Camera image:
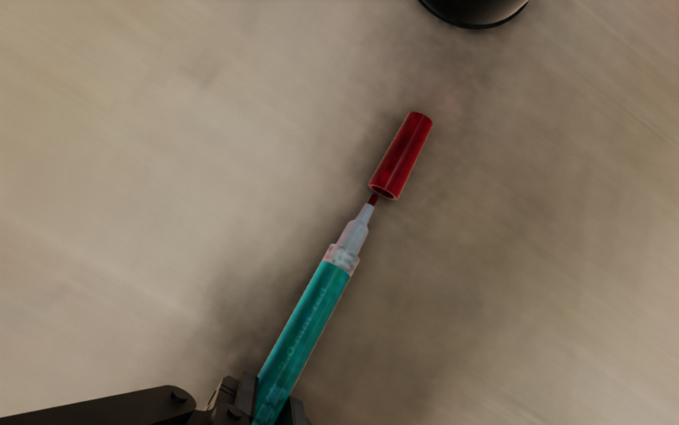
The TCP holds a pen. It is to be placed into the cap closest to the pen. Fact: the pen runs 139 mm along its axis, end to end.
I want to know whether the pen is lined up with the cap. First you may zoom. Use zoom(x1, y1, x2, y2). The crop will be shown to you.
zoom(320, 160, 420, 260)
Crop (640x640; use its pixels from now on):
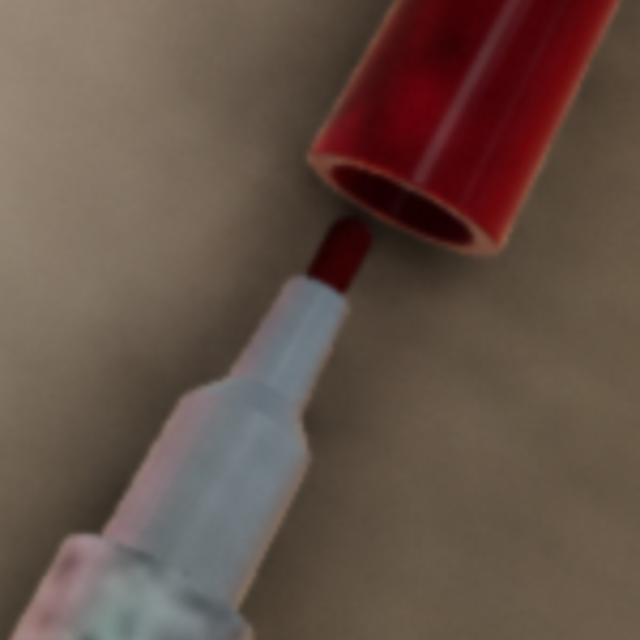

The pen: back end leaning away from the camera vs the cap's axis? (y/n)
No

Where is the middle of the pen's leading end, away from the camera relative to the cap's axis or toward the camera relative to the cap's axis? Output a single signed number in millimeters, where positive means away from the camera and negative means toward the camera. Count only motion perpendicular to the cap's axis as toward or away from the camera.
+4

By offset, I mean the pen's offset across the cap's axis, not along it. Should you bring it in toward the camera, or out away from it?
In toward the camera

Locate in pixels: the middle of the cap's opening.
(401, 205)

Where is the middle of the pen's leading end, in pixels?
(358, 222)

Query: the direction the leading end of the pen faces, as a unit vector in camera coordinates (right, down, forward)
[0.46, -0.82, 0.33]

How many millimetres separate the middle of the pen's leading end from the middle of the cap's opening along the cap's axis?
2 mm

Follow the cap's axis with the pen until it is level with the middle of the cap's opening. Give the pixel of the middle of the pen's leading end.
(370, 200)

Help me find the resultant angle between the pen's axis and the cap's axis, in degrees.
12
